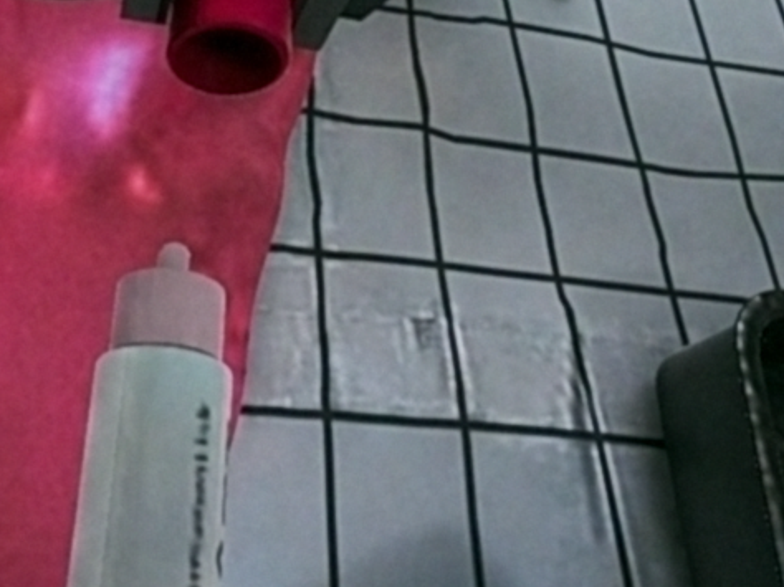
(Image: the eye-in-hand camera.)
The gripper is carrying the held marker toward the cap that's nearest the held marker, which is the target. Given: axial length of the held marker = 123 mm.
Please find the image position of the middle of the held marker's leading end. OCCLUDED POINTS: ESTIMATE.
(175, 243)
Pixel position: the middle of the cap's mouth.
(227, 62)
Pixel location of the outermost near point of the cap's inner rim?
(231, 27)
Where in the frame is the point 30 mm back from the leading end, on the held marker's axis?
(151, 504)
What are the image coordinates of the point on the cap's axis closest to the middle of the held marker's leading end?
(217, 240)
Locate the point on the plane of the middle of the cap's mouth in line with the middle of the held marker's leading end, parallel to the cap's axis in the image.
(189, 69)
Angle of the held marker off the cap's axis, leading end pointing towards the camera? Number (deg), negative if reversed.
-1
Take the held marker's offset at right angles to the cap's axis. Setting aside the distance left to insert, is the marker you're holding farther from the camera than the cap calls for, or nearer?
Farther
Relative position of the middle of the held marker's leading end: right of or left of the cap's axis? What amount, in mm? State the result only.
Left, 5 mm
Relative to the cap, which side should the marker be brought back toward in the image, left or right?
Right
